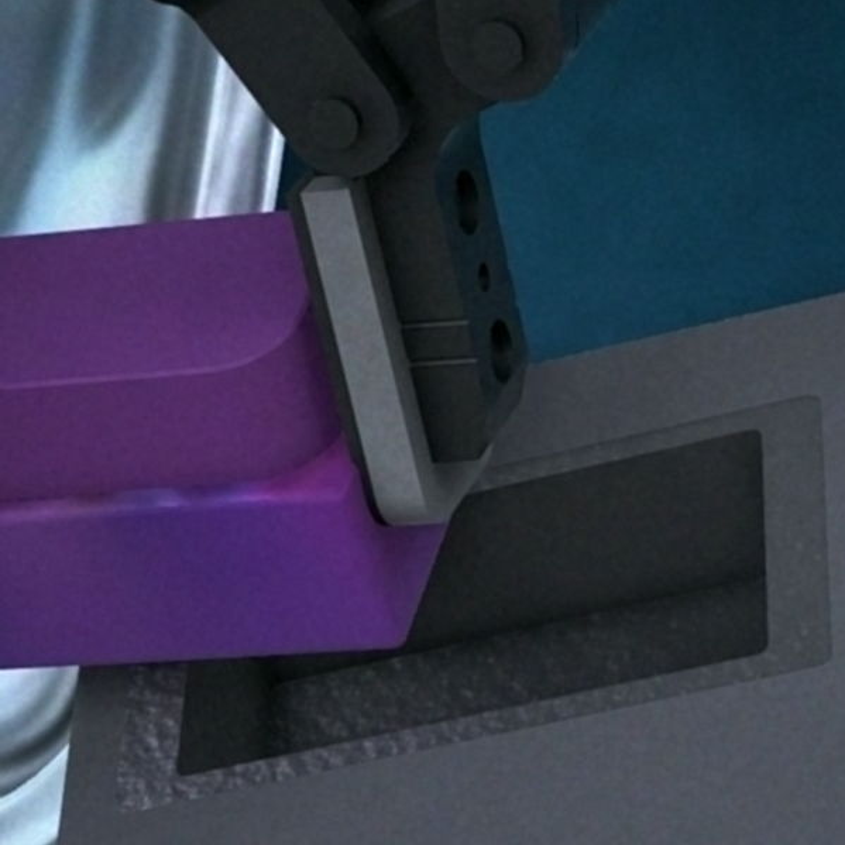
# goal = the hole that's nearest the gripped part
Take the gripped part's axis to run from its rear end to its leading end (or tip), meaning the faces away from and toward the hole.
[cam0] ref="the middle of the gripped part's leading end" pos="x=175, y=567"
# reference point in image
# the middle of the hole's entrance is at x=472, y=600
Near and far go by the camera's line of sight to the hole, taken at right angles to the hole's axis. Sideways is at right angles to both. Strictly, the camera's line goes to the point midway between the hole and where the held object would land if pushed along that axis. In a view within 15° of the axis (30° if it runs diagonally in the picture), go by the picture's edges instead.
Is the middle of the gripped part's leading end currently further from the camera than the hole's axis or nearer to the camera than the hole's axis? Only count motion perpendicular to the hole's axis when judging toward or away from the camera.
Further

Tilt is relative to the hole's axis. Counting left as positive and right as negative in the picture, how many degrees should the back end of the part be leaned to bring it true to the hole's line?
3.3°

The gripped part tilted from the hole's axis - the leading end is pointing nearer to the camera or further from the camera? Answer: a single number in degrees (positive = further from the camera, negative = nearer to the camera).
-4.4

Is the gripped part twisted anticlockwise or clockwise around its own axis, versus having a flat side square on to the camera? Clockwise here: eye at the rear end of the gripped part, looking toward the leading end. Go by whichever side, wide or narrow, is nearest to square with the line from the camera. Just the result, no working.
Clockwise

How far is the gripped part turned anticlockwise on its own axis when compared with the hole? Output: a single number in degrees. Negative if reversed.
-11.5

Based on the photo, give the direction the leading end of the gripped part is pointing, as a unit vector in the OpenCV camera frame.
[0.26, 0.74, 0.62]

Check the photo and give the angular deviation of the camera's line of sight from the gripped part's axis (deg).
54.0°

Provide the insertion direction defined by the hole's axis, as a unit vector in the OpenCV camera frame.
[0.29, 0.67, 0.68]

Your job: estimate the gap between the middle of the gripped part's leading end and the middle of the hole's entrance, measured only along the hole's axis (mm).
7.6 mm

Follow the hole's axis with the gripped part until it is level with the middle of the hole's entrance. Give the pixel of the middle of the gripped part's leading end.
x=202, y=614

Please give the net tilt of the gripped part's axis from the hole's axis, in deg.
5.5°
